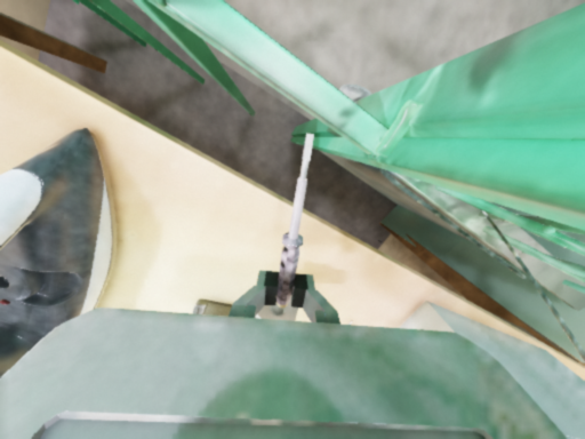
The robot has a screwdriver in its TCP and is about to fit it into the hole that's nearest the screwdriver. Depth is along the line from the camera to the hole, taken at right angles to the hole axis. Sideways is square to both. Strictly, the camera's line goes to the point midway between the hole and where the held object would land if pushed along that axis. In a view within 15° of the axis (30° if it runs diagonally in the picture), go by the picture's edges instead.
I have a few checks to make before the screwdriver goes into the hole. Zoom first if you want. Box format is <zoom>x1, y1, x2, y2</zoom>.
<zoom>210, 250, 330, 370</zoom>
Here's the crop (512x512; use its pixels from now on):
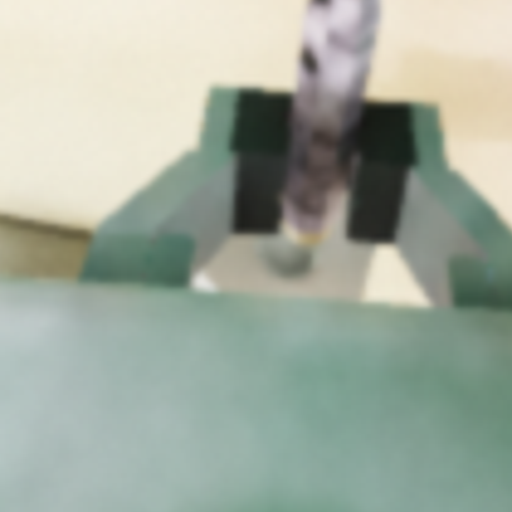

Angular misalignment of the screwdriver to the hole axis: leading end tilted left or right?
Right

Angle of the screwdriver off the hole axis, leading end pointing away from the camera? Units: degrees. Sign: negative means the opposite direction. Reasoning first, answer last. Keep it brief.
If it were straight, the screwdriver would be seen about 25° from end-on
It's seen about 29° from end-on
Its rear end leans 29 - 25 = 4° away from the camera, so its leading end points towards the camera
Final answer: -4

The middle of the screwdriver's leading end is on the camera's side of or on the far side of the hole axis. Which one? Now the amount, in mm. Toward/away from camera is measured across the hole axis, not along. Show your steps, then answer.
Leading end at (307, 222), hole at (289, 242)
Gap along the axis ≈ 26.4 mm
Pushed straight in, it lands at (284, 273)
Its miss has a component of 30.2 px towards the camera
Scale that way ≈ 4.68 px/mm
Offset = 30.2 / 4.68 = 6.5 mm
Final answer: Camera's side, 6.5 mm
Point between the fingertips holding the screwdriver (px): (320, 117)
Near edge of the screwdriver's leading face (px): (296, 245)
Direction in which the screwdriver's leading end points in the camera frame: [-0.12, 0.78, 0.61]
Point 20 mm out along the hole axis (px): (306, 203)
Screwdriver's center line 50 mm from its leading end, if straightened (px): (368, 85)
